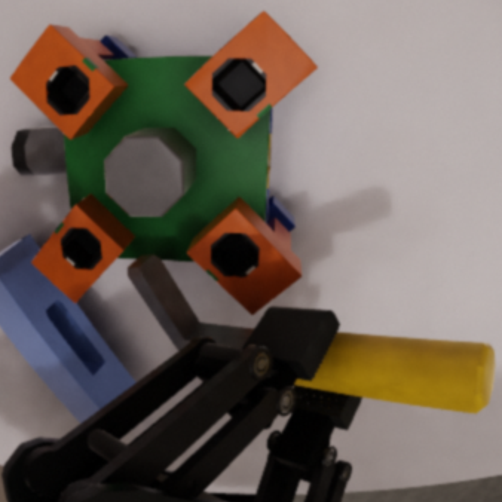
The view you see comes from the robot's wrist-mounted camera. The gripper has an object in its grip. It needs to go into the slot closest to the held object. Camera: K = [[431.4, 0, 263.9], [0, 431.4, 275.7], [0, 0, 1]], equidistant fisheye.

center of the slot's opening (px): (75, 338)
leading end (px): (161, 306)
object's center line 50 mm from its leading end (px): (275, 316)
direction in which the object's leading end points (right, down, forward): [-0.75, 0.00, 0.66]
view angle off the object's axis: 35 deg
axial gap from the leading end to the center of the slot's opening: 72 mm

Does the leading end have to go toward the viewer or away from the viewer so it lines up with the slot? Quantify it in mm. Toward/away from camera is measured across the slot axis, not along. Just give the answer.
away, 4 mm

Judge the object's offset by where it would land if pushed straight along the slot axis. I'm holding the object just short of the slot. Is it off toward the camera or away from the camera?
It's off toward the camera.

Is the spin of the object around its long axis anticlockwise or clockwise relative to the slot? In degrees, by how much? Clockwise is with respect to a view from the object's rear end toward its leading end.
anticlockwise, 2 deg

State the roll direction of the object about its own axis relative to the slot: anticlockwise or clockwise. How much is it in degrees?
anticlockwise, 2 deg

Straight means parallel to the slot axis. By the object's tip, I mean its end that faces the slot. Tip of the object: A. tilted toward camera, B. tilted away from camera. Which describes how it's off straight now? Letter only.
B

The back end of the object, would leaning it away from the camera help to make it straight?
Yes

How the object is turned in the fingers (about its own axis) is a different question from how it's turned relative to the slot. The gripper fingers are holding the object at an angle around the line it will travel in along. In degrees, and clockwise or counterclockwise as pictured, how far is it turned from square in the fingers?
6 degrees, clockwise

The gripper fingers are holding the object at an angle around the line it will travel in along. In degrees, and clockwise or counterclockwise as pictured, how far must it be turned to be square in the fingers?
6 degrees, counterclockwise

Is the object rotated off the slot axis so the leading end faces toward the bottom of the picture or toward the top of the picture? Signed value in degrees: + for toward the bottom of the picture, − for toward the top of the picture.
-8

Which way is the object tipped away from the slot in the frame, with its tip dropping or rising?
rising

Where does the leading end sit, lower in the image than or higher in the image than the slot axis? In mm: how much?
higher, 9 mm

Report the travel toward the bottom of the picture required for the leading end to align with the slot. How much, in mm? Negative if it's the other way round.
+9
